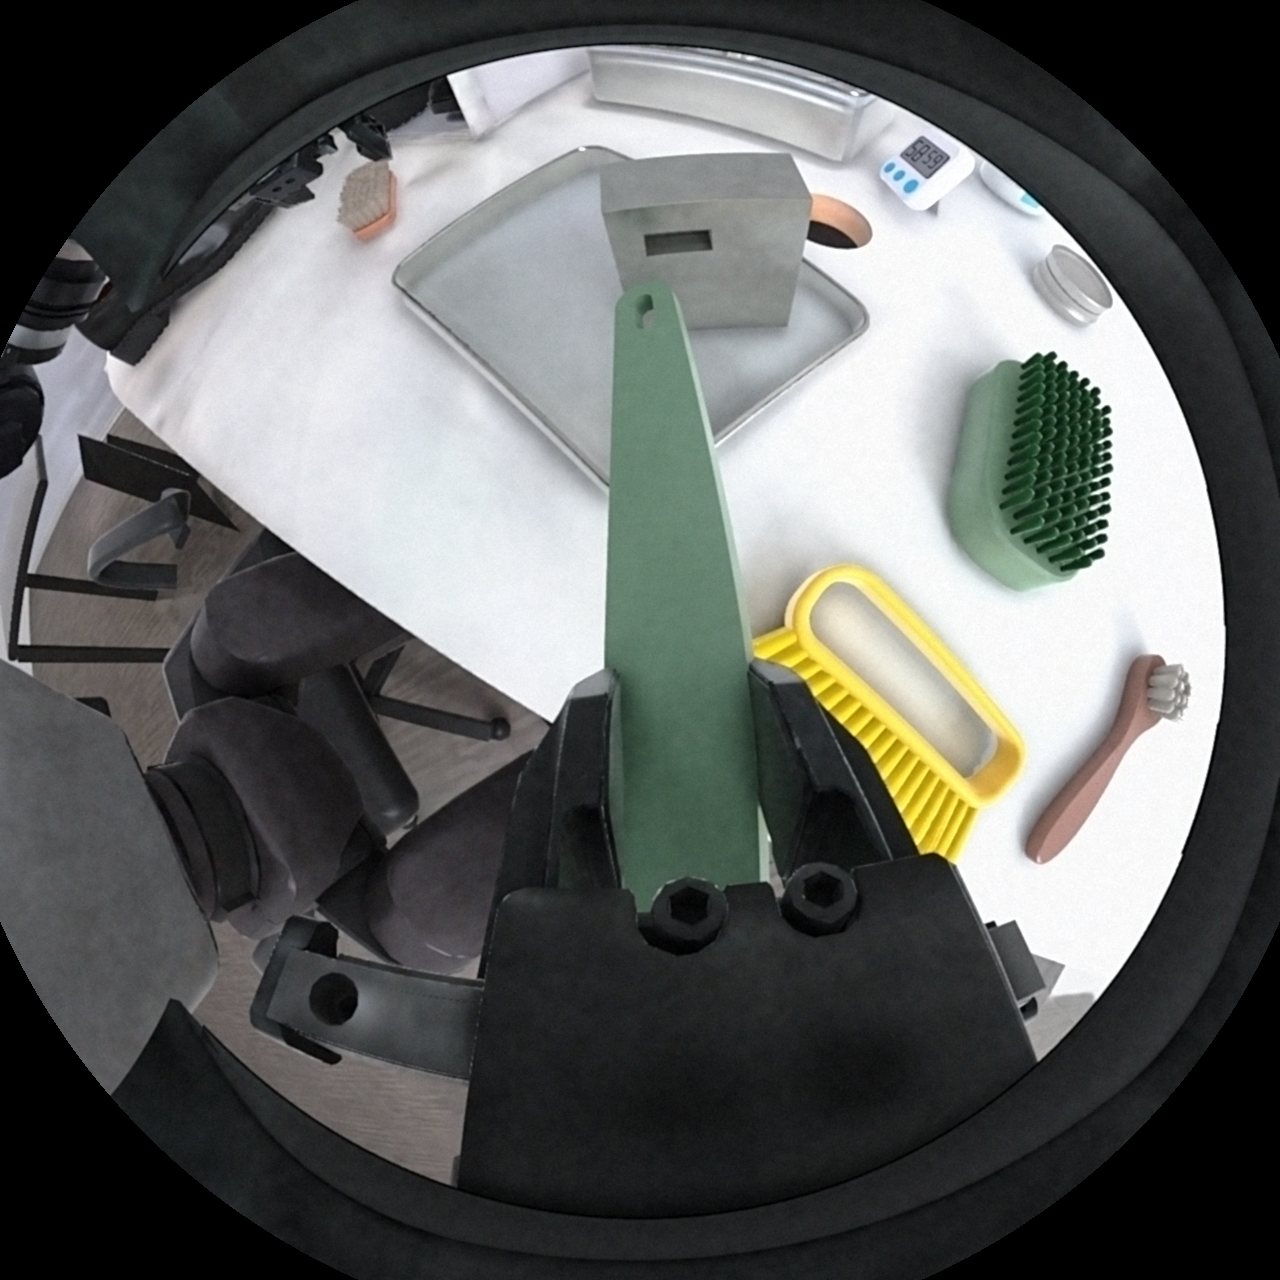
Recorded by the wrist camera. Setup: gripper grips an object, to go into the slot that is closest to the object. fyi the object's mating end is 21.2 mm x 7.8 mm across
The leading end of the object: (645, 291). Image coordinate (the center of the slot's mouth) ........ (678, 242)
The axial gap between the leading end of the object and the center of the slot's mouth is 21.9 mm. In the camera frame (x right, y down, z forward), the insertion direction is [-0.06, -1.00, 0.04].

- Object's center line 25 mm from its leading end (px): (649, 330)
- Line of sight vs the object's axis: 34°
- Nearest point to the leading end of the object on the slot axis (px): (684, 279)
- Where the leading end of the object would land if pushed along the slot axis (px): (641, 253)
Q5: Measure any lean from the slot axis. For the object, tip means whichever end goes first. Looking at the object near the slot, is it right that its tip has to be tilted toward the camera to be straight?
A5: Yes
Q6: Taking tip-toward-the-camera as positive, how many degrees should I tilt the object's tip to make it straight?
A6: 13 degrees
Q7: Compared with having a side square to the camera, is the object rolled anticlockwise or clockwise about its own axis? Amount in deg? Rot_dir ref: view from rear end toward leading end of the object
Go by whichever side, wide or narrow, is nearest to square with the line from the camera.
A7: 19° anticlockwise
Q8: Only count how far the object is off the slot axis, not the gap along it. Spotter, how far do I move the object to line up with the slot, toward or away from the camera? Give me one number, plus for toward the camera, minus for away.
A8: +4 mm
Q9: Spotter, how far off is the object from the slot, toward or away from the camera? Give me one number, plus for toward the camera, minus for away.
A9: -4 mm
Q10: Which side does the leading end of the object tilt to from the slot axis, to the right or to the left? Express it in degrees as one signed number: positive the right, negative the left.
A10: -1
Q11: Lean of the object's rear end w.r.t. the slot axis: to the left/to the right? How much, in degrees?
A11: 1° right
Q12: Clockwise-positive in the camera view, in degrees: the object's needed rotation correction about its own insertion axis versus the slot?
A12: 15°
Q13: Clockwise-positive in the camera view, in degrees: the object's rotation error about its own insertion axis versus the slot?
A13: -15°
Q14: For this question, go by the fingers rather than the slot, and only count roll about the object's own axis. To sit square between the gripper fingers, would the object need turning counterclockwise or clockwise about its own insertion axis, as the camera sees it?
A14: Clockwise
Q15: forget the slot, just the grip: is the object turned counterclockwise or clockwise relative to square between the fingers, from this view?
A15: counterclockwise
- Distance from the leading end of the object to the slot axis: 15 mm
